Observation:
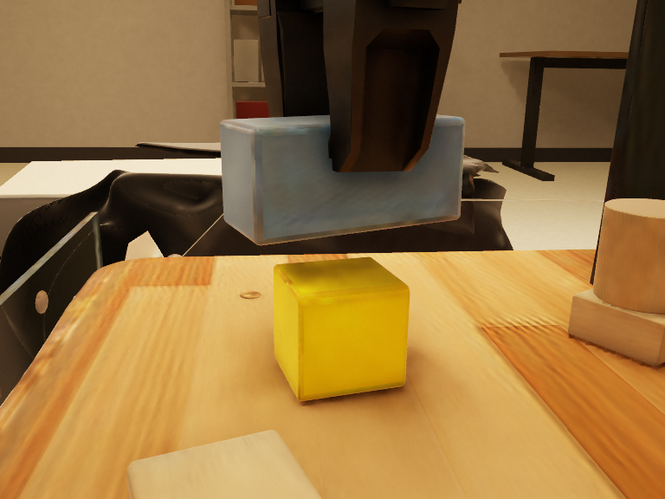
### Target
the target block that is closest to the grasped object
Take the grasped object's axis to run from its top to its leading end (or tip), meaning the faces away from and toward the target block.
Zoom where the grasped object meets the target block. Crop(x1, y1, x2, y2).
crop(170, 50, 530, 410)
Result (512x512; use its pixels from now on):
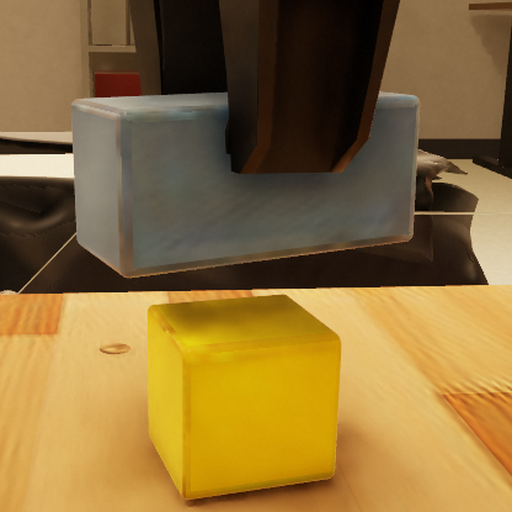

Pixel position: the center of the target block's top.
[240, 318]

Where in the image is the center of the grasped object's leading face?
[245, 243]

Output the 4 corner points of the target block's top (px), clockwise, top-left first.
[145, 302], [287, 291], [345, 335], [181, 351]

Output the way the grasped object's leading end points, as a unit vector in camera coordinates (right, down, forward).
[0.01, 0.96, 0.28]

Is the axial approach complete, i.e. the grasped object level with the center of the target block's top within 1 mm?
no

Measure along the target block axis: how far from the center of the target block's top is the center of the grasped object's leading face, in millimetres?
12.6 mm

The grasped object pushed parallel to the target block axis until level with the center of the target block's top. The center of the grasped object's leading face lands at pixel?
[244, 304]

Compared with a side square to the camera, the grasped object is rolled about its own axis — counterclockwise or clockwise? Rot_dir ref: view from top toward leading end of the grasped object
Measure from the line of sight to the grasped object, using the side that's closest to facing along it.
counterclockwise

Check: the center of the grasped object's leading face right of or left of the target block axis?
right

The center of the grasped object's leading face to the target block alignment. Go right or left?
left

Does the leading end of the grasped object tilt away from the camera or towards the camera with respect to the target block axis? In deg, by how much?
towards, 0.1°

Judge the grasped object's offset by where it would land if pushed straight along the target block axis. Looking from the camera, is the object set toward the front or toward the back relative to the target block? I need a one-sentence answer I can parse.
It is set toward the back.

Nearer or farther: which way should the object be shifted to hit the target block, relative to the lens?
Nearer

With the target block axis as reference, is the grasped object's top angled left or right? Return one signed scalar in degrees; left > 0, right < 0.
1.4

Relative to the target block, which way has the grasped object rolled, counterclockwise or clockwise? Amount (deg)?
counterclockwise, 8.0°

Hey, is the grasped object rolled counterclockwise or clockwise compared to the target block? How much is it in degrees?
counterclockwise, 8.0°
